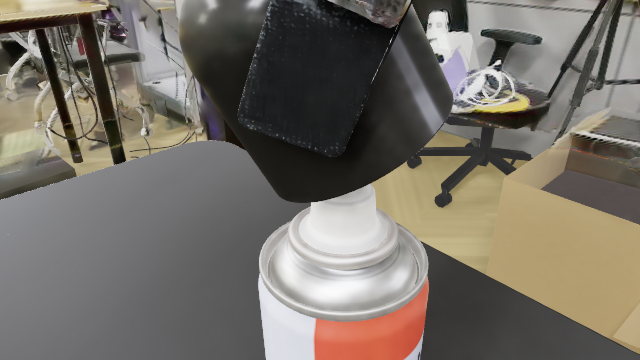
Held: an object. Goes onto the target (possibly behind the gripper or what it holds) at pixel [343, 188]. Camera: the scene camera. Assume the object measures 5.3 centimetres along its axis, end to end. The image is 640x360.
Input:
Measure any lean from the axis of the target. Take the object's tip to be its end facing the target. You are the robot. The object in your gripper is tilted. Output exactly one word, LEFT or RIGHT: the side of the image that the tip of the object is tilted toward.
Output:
RIGHT

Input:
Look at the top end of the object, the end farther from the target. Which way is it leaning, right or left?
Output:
Left

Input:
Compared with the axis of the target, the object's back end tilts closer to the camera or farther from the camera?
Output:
closer

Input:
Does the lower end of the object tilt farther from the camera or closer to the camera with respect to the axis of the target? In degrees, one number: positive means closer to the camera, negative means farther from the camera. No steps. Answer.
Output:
-3
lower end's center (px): [357, 136]
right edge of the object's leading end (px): [452, 91]
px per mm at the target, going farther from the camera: 1.7
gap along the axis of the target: 15.2 mm
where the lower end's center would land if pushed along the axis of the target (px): [356, 187]
